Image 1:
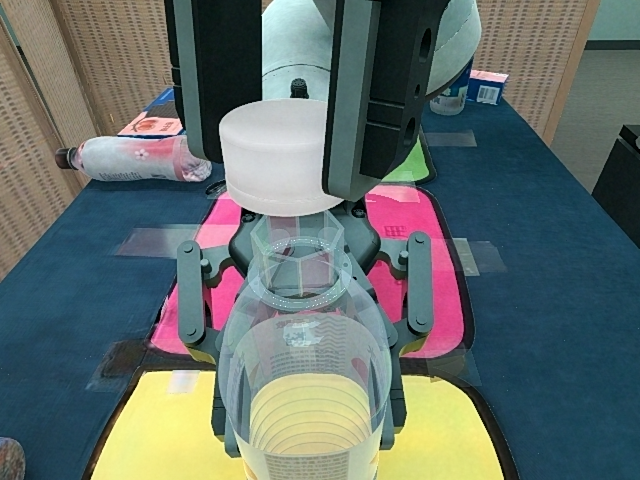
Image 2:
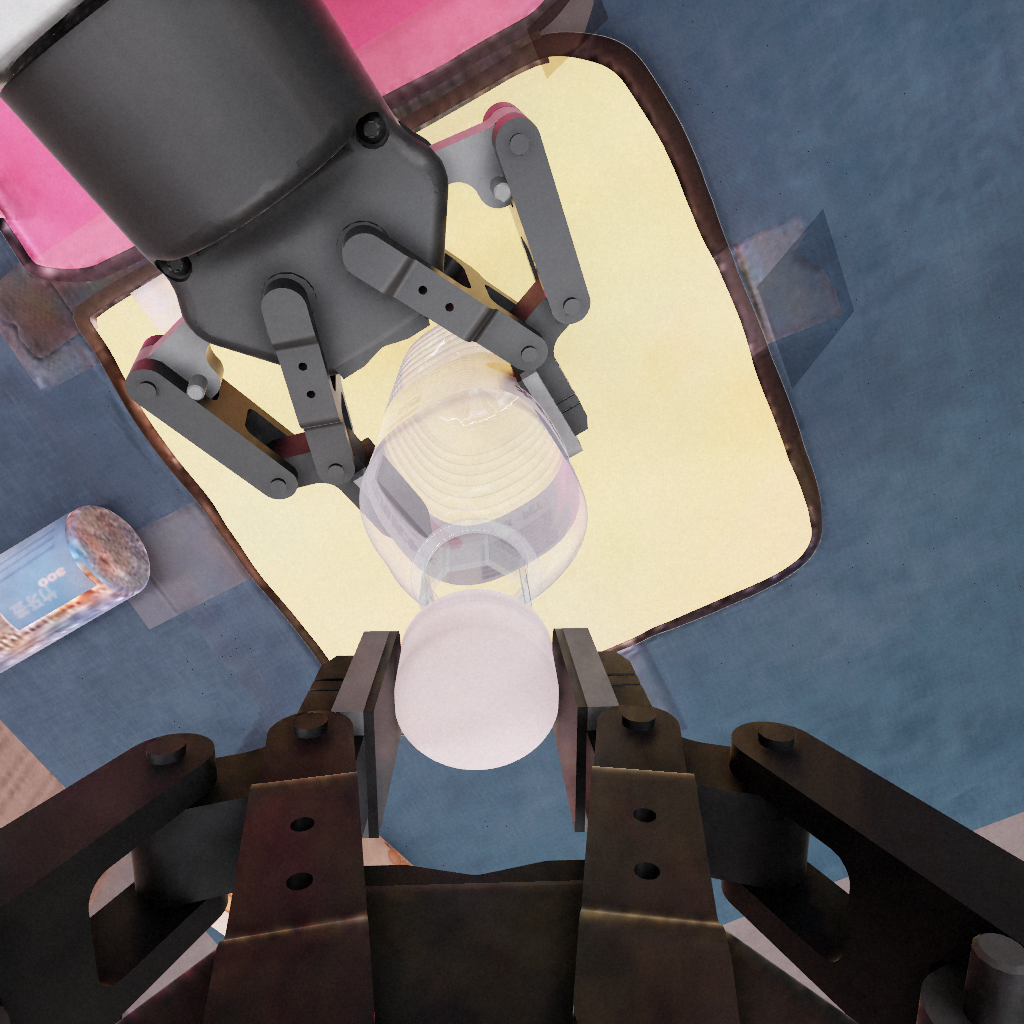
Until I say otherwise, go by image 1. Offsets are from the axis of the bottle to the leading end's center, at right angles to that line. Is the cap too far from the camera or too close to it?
Too close to the camera, by 1.2 mm.

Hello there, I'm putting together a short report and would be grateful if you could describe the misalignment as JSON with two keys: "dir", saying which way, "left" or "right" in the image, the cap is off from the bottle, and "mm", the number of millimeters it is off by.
{"dir": "left", "mm": 1.0}

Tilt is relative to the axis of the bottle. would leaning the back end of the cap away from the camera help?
no
